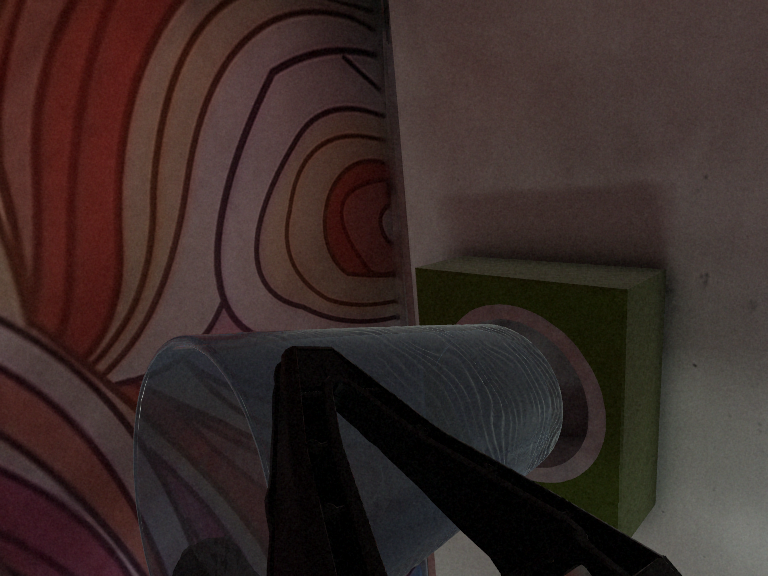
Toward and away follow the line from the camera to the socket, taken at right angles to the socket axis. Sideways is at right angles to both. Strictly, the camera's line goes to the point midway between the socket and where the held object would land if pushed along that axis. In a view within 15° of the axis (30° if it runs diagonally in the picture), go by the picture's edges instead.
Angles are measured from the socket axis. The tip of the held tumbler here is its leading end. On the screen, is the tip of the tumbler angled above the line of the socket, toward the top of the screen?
No
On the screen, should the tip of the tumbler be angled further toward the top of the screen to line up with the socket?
Yes
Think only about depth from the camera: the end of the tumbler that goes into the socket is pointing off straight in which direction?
Away from the camera
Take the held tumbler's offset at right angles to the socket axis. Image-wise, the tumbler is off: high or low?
High
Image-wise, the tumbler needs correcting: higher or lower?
Lower
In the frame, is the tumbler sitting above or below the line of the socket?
Above
